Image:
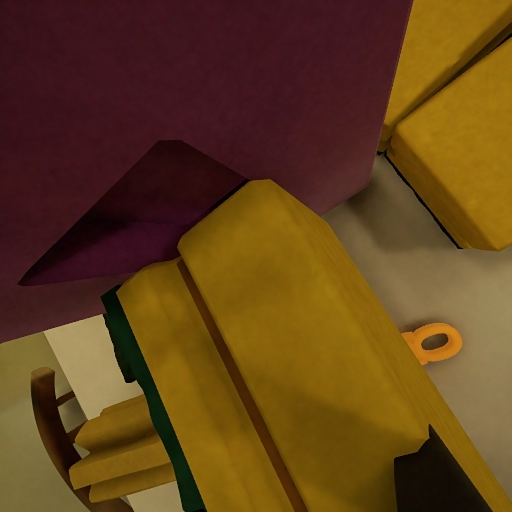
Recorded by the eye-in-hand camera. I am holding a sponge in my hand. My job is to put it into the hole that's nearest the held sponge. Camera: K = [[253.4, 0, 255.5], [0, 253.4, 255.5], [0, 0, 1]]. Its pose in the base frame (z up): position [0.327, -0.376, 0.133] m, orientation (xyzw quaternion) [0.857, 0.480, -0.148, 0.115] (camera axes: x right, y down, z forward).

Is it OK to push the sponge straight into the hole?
Not yet. Tilt the sponge's rear end 4° to the far side, pivoting on its leading end. Shift the sponge 0.97 cm left and 0.35 cm to the near side. Then push it straight in.
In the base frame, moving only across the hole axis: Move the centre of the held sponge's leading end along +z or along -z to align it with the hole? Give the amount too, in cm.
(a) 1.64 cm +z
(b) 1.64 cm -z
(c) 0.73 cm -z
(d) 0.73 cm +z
d
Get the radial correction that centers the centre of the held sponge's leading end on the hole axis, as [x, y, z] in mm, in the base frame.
[0.0, -7.3, 7.3]
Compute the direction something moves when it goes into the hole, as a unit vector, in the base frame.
[-1.00, 0.00, 0.00]
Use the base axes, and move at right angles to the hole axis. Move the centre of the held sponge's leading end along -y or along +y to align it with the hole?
-y
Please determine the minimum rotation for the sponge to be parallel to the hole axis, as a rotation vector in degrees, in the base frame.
[0, 4, -1]
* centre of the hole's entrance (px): [196, 232]
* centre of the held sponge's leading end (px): [244, 246]
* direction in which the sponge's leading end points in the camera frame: [-0.48, -0.85, 0.22]
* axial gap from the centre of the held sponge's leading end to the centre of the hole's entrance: 0.91 cm
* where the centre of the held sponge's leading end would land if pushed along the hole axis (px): [228, 219]
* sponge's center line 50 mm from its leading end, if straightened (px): [340, 413]
